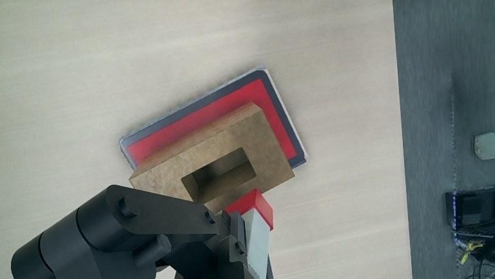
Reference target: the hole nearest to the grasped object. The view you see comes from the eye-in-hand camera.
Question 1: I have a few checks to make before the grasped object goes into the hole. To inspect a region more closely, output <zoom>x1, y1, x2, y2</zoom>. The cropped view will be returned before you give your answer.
<zoom>140, 79, 340, 279</zoom>
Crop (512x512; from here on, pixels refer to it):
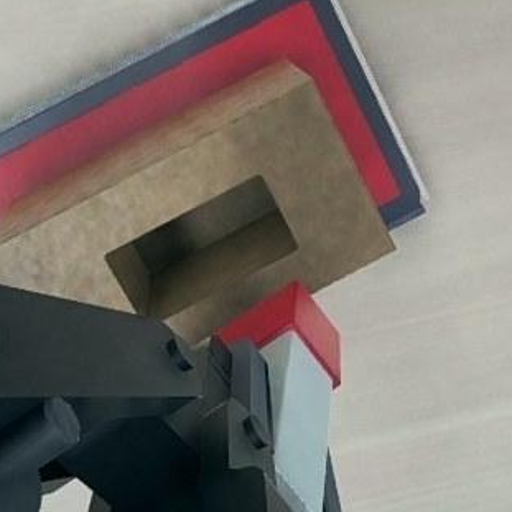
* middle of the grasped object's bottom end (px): (253, 350)
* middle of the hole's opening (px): (202, 252)
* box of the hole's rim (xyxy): [102, 172, 300, 329]
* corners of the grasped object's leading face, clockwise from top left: (166, 364), (297, 277), (341, 335), (211, 419)
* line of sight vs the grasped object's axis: 28°
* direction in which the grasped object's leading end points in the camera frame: [0.07, -0.25, 0.97]
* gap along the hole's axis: 12 mm
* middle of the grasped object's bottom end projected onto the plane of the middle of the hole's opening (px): (248, 329)
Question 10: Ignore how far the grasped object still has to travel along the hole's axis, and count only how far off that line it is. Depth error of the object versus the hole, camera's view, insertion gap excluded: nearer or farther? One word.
farther
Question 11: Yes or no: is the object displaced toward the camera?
No
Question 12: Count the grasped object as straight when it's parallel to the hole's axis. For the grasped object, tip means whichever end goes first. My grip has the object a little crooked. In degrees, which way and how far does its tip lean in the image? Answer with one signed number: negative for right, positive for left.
-11°
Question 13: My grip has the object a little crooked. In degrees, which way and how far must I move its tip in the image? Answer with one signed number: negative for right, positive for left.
11°
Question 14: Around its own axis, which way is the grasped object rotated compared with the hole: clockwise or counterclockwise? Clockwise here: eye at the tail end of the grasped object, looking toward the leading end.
counterclockwise
